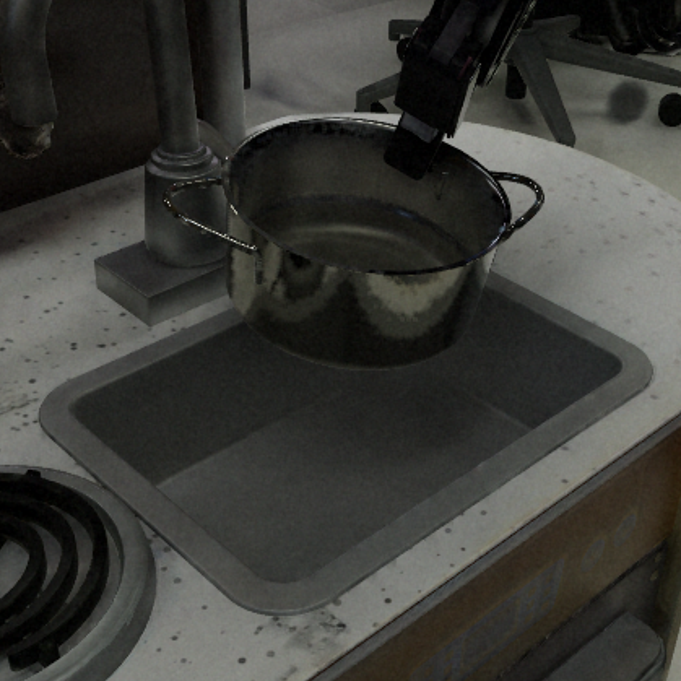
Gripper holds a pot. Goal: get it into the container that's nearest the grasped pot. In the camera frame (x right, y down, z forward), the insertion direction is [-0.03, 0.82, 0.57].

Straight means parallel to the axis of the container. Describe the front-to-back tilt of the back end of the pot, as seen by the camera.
Leaning toward the camera
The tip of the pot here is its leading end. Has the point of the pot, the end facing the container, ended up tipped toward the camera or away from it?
Away from it
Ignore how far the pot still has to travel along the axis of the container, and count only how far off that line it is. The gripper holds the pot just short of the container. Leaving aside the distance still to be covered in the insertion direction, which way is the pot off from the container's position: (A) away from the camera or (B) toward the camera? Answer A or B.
A
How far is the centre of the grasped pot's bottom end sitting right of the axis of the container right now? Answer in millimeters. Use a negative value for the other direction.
-4.6
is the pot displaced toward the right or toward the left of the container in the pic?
toward the left
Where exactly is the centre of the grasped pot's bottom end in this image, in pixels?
[349, 299]
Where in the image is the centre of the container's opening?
[358, 382]
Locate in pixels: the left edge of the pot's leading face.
[239, 286]
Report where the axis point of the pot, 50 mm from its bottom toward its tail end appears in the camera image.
[364, 210]
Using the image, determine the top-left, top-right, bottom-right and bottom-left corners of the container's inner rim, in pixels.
[59, 404], [410, 243], [635, 362], [280, 593]
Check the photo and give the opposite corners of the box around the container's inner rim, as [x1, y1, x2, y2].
[59, 243, 635, 593]
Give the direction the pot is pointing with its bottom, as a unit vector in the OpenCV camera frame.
[-0.16, 0.77, 0.62]
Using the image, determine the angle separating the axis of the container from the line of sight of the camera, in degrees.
53.7°
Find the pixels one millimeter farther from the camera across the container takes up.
1.2
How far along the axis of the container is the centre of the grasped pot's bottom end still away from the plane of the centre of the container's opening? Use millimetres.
33.2 mm
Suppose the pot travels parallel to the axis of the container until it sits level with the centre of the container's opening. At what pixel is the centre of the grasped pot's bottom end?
[349, 356]
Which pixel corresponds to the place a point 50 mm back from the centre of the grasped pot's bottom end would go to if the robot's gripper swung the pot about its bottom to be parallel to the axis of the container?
[350, 205]
